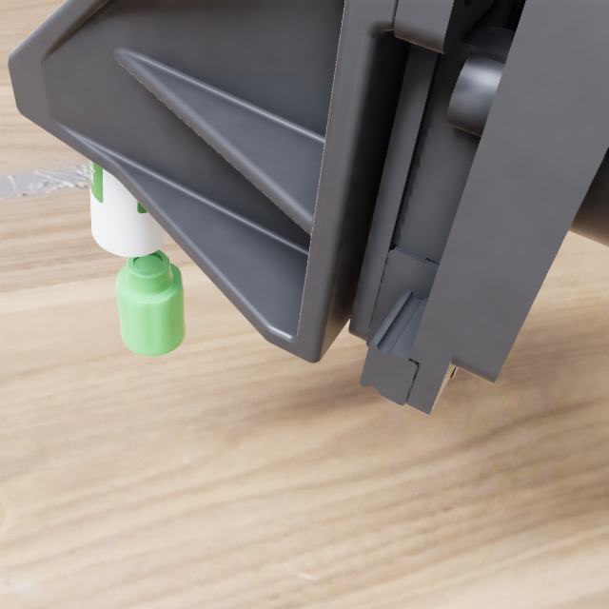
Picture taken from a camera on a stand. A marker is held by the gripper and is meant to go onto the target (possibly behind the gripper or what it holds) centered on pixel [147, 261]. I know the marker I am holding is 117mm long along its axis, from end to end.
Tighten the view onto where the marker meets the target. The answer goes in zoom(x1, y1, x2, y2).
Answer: zoom(30, 190, 200, 360)
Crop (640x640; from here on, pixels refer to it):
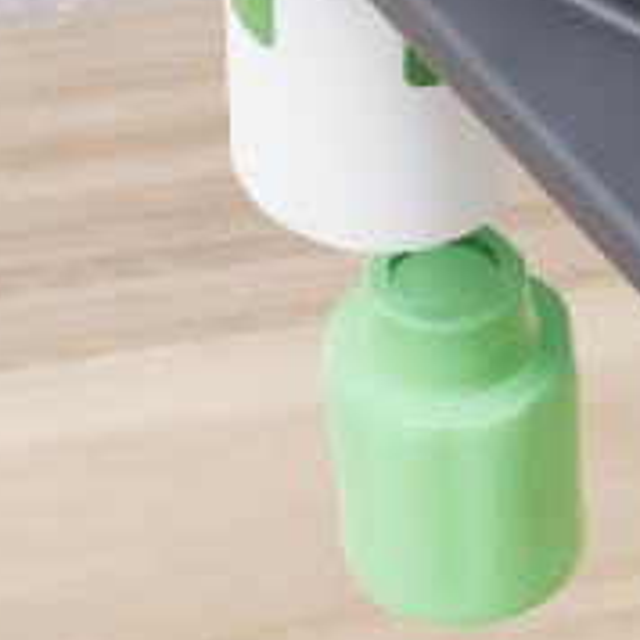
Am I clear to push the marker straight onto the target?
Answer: Not yet. Swing the marker's upper end 5° left and 4° to the far side, pivoting on its leading end. Move the marker 3.2 mm right and 3.4 mm to the far side. Then slide it straight on.
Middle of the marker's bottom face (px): (379, 152)
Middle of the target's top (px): (444, 268)
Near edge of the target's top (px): (450, 328)
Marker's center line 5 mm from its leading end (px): (381, 93)
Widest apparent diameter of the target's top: 168 px
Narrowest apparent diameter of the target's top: 116 px
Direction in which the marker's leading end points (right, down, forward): [-0.20, 0.62, 0.76]
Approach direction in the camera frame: [-0.10, 0.66, 0.74]
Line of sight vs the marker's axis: 44°
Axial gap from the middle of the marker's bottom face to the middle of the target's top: 13.7 mm
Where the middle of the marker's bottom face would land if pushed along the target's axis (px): (396, 310)
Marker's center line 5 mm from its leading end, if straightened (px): (373, 89)
